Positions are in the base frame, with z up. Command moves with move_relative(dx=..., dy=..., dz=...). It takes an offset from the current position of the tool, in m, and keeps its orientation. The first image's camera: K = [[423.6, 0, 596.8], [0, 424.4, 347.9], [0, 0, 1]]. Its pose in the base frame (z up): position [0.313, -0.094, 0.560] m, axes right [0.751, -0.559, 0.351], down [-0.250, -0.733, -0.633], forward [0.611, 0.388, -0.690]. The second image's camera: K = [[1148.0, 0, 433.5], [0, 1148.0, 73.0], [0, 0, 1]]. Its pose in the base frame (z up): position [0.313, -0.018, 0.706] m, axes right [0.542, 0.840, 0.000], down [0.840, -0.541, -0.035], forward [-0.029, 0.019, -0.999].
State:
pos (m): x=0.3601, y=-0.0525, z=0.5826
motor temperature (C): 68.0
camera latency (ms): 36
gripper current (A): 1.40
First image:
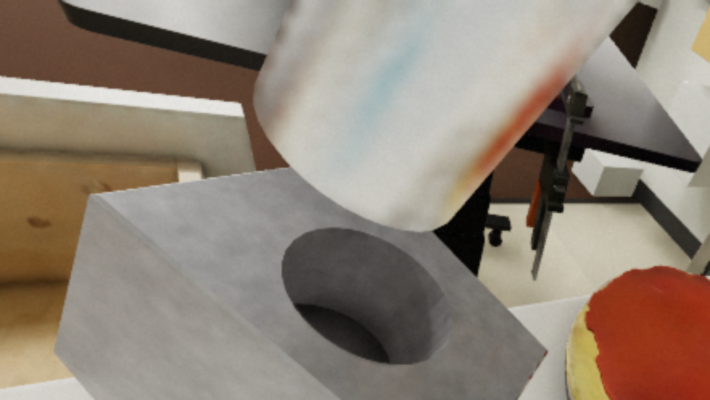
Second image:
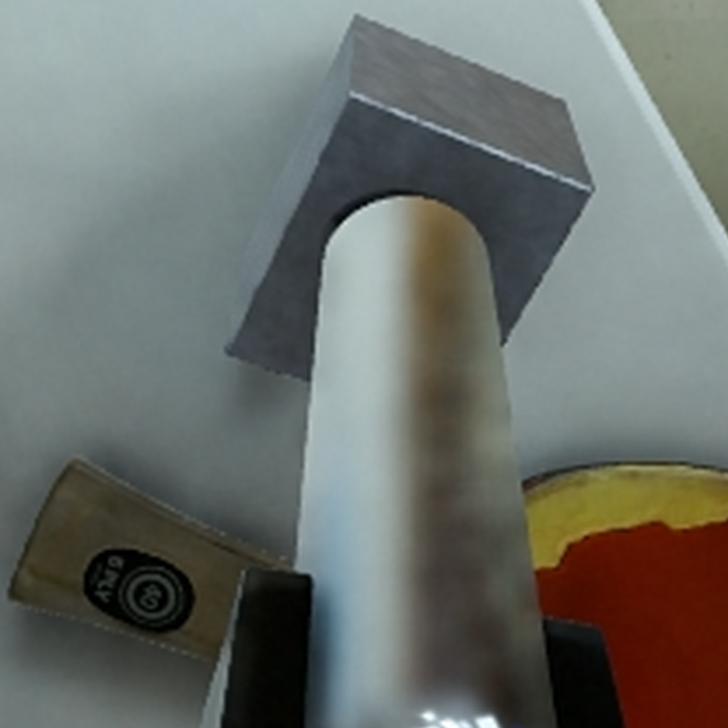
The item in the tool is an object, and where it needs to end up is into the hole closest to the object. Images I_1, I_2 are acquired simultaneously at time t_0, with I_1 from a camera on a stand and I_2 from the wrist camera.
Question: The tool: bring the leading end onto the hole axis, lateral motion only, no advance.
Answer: move_relative(dx=0.0081, dy=-0.0071, dz=-0.0050)

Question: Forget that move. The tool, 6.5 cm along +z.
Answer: move_relative(dx=0.0000, dy=0.0000, dz=0.0650)
